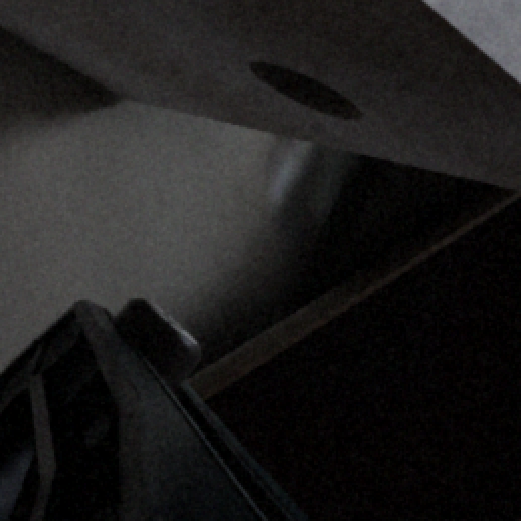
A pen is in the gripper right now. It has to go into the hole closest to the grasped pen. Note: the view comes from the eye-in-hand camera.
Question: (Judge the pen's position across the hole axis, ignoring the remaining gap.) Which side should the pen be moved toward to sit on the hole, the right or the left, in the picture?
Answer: right

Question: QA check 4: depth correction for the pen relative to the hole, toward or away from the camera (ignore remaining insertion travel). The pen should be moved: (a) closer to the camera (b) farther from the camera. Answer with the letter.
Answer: b

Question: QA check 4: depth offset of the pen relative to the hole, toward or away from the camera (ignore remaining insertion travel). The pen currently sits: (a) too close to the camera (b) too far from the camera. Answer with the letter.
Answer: a

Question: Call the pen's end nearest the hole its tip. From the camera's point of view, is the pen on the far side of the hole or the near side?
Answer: The near side

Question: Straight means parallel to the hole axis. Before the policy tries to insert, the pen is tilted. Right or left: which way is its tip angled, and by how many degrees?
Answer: Right, 14 degrees
